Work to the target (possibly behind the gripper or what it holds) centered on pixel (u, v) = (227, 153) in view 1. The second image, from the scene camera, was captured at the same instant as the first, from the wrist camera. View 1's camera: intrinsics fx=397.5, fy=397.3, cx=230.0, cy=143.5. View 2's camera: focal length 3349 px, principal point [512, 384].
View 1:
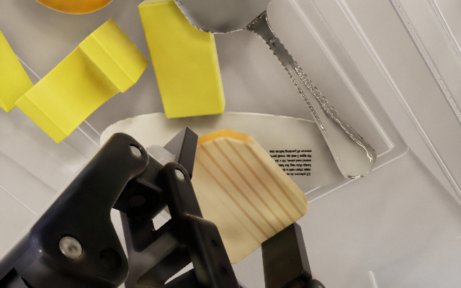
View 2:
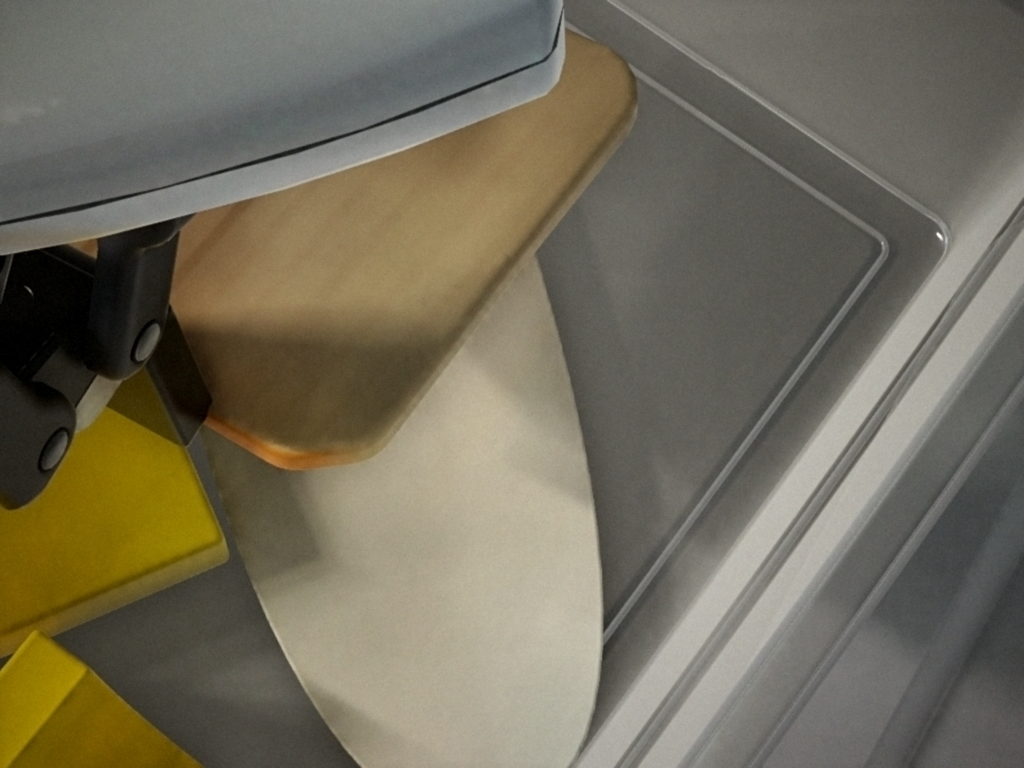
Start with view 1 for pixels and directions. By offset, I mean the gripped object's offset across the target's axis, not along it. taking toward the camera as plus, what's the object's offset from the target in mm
+3 mm
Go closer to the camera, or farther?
Farther.
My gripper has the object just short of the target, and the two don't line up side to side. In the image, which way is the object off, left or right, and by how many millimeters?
Right, 4 mm
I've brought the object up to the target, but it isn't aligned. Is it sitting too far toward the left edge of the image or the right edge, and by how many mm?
The right edge, 4 mm
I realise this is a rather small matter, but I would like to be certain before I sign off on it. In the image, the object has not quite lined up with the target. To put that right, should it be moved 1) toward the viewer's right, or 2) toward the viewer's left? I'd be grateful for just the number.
2
